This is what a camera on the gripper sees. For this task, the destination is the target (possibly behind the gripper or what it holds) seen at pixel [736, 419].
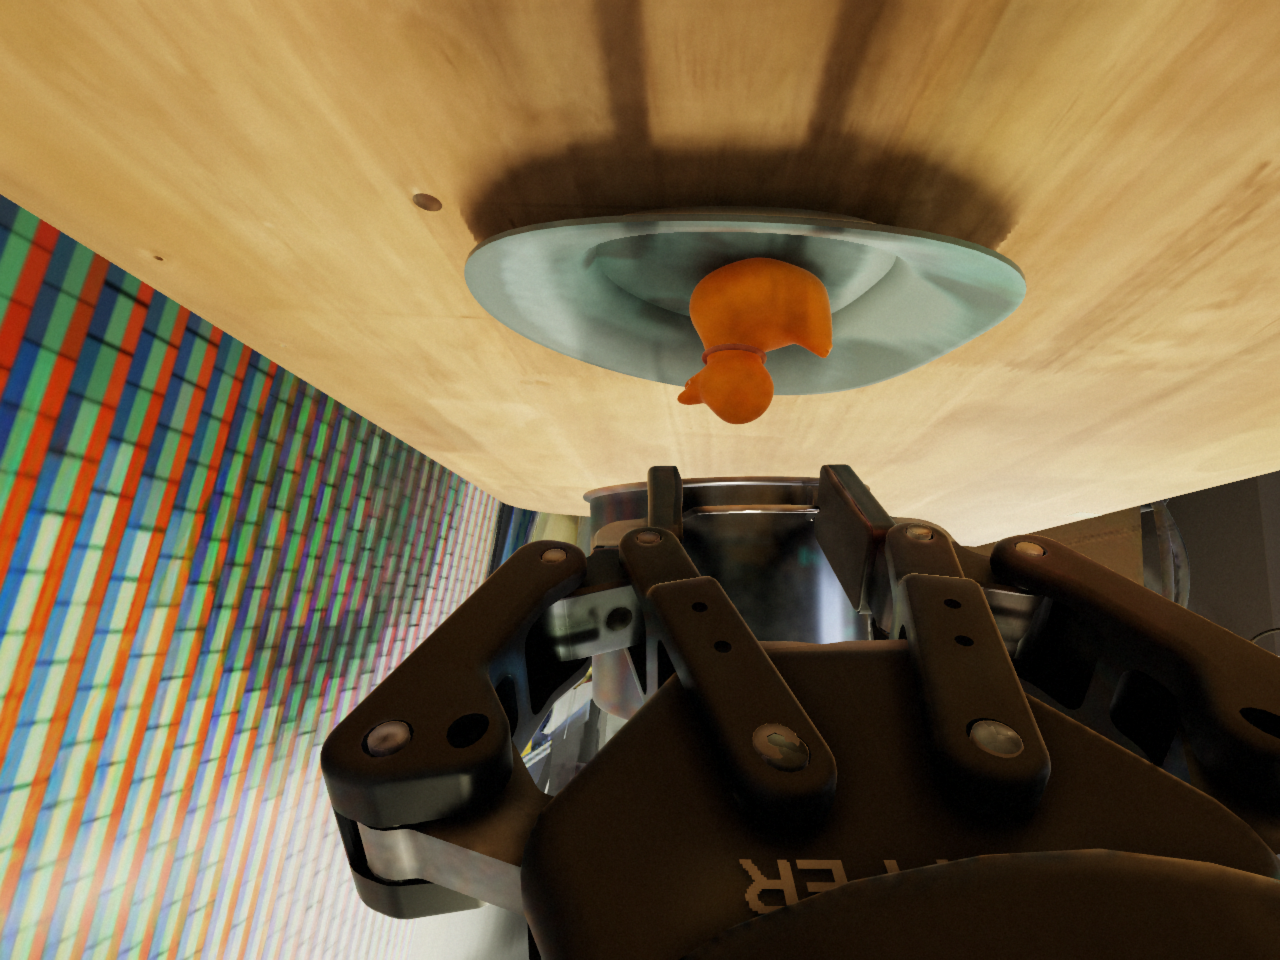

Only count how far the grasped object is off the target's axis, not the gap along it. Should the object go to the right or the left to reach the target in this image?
The right

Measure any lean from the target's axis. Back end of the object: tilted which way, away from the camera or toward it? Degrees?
Away from the camera, 6°

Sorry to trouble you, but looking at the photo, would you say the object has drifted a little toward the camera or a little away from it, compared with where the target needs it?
away

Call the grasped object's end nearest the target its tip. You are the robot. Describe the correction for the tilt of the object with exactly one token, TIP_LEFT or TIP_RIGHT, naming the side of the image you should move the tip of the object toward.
TIP_RIGHT

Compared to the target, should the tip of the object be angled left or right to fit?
Right.

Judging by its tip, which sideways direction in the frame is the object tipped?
Left
